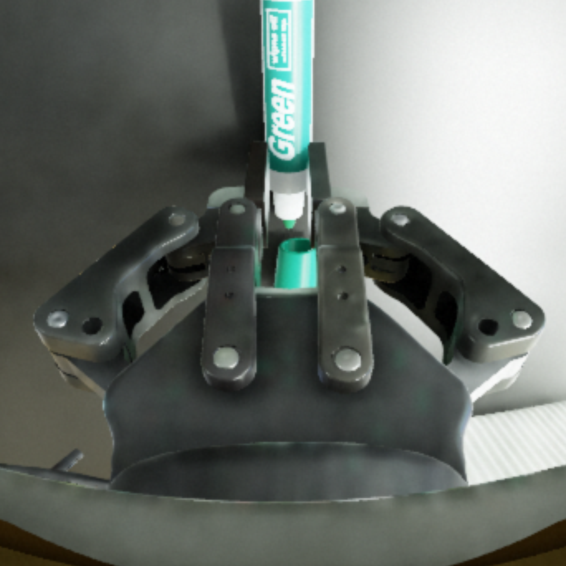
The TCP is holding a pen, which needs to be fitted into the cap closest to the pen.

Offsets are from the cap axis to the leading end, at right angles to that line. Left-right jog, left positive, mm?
-4.0 mm
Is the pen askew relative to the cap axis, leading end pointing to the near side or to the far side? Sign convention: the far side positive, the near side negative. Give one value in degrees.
12
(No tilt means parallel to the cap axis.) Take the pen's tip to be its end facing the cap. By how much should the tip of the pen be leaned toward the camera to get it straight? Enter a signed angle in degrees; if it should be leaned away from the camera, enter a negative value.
12°
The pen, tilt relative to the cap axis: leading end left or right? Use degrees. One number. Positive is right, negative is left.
0
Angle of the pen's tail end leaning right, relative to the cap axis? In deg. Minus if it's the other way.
0
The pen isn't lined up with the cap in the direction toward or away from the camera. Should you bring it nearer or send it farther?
Nearer
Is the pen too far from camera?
Yes
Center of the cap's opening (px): (298, 245)
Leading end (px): (289, 226)
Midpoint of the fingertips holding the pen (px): (288, 163)
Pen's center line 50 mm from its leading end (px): (288, 116)
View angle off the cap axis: 65°
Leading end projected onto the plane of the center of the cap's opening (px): (289, 242)
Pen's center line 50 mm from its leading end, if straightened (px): (289, 108)
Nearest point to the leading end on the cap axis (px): (298, 230)
